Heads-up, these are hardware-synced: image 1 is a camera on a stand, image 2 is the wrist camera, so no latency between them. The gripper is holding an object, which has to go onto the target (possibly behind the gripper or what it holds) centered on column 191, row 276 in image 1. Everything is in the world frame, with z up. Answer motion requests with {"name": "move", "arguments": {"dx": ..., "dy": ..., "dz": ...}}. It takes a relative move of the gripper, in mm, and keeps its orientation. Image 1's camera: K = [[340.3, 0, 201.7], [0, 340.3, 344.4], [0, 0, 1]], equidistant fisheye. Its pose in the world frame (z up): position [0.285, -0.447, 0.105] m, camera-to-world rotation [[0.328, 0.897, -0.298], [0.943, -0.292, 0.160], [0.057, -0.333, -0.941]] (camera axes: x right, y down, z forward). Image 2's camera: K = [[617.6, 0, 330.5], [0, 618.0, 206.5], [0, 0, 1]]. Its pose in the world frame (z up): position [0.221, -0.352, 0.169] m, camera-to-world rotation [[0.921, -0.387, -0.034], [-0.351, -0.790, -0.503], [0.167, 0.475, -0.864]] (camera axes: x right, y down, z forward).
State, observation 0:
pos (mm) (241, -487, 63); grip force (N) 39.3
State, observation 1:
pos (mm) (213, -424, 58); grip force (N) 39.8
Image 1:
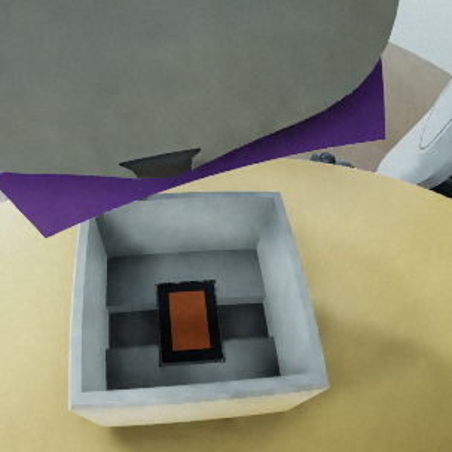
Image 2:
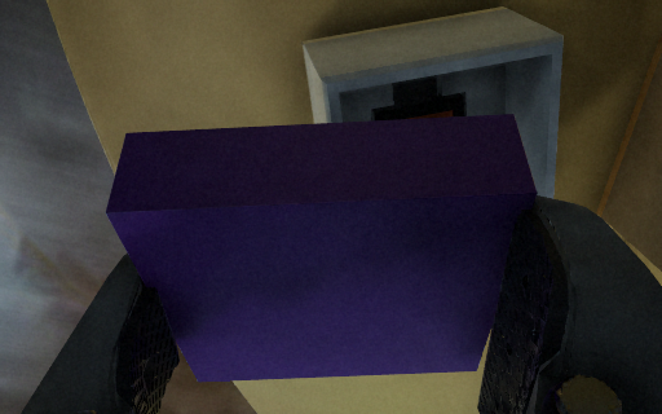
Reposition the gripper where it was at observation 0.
{"name": "move", "arguments": {"dx": 28, "dy": -63, "dz": 5}}
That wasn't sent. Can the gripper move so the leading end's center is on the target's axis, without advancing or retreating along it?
{"name": "move", "arguments": {"dx": 33, "dy": -11, "dz": 0}}
